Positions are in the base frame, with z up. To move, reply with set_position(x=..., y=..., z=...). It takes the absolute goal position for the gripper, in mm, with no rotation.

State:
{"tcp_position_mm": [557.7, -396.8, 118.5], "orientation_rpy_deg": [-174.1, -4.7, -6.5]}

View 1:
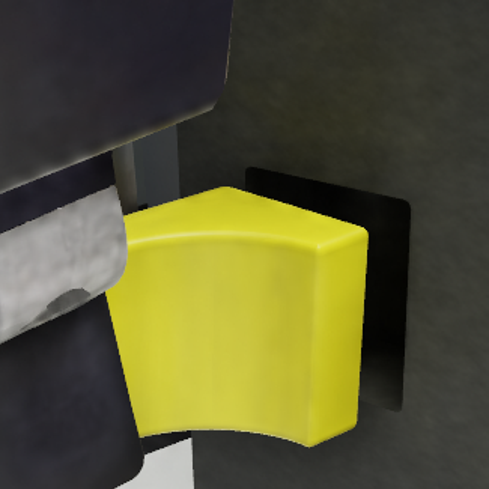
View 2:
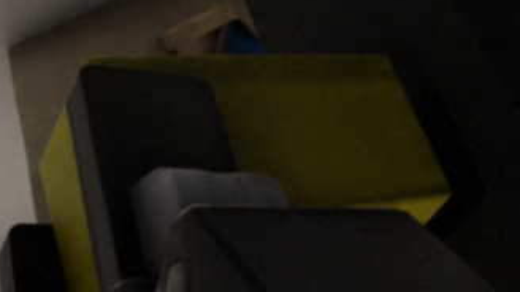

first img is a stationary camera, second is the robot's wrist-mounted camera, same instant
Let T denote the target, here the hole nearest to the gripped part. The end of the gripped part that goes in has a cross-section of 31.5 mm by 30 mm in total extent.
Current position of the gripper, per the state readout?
[557.7, -396.8, 118.5]
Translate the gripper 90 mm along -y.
set_position(x=557.7, y=-486.8, z=118.5)
